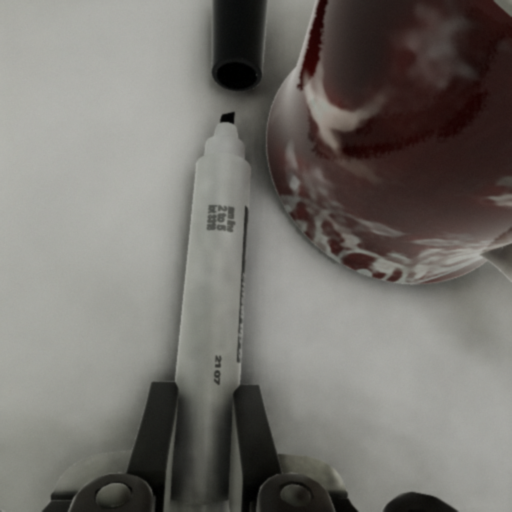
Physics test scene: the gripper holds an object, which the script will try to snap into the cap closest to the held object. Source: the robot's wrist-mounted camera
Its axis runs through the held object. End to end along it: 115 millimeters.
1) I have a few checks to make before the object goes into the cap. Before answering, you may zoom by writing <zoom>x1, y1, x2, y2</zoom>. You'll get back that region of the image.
<zoom>130, 50, 300, 220</zoom>
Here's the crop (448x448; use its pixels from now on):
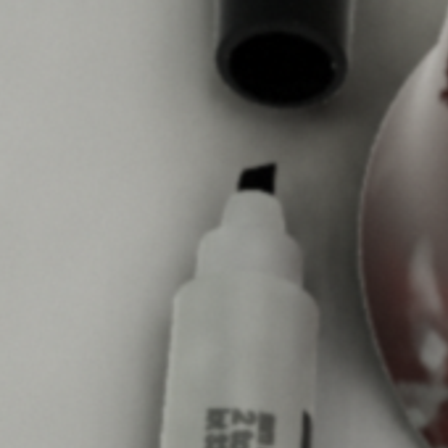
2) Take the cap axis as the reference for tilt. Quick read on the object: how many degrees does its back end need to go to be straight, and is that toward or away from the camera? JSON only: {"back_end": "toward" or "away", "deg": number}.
{"back_end": "away", "deg": 3.3}
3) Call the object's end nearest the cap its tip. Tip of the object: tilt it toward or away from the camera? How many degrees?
Toward, 3.3°
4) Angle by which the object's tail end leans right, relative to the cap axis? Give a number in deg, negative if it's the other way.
-0.6
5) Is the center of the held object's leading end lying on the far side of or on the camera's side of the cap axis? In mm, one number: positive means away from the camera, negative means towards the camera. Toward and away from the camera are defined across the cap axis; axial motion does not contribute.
0.2
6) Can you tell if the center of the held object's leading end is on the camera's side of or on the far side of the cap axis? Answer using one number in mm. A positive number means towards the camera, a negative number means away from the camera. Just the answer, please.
-0.2
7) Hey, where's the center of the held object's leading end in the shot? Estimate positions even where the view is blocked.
x=261, y=166
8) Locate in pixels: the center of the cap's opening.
x=281, y=68
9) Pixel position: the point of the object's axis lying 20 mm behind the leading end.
x=251, y=313
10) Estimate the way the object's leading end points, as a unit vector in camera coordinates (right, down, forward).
[0.04, -0.95, 0.30]
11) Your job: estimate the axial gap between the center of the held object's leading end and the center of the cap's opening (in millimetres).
13.9
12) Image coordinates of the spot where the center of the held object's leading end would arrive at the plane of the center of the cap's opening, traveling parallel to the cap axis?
x=267, y=68
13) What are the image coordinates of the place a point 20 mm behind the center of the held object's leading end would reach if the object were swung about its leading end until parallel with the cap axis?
x=252, y=317
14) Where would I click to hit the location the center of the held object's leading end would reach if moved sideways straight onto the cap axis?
x=275, y=166
